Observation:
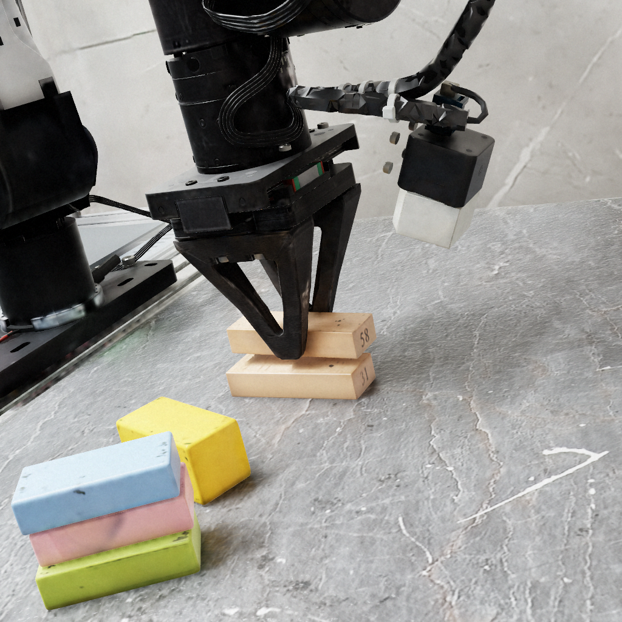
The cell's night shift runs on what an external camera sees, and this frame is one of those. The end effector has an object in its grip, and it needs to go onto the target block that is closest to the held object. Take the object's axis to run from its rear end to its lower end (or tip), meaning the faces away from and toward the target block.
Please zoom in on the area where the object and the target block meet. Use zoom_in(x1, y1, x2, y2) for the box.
zoom_in(190, 250, 440, 500)
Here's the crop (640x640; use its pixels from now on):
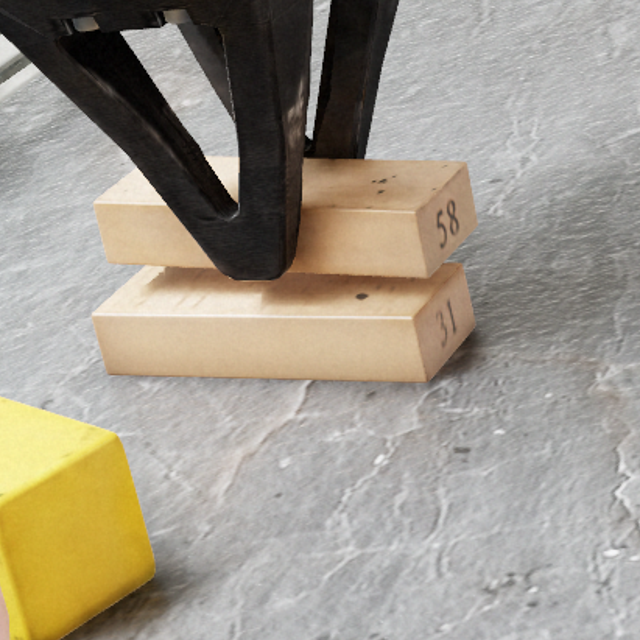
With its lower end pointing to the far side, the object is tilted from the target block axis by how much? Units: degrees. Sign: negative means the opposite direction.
1
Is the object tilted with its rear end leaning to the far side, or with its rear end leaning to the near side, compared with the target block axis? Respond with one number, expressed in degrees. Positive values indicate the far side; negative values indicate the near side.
-1
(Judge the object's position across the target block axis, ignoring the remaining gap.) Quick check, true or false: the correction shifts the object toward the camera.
True
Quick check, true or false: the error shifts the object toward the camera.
False
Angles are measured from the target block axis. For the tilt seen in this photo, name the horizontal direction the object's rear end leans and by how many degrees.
Right, 2°
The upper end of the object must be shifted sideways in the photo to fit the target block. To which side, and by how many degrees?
Left, 2°
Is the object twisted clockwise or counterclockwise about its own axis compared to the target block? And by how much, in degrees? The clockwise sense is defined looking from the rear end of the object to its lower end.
clockwise, 1°
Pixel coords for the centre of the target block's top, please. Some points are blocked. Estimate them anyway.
(272, 288)
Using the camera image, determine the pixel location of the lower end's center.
(289, 245)
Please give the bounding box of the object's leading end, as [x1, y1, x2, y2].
[106, 215, 479, 279]
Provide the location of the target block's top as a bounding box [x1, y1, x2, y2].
[86, 260, 465, 318]
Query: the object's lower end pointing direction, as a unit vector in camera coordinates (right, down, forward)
[0.19, 0.92, 0.36]
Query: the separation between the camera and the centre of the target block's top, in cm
49.8 cm
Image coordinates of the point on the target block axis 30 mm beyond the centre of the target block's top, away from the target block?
(239, 153)
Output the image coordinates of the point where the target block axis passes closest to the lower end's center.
(266, 260)
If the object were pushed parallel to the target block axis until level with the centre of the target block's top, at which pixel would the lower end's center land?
(296, 273)
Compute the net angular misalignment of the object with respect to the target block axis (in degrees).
2°
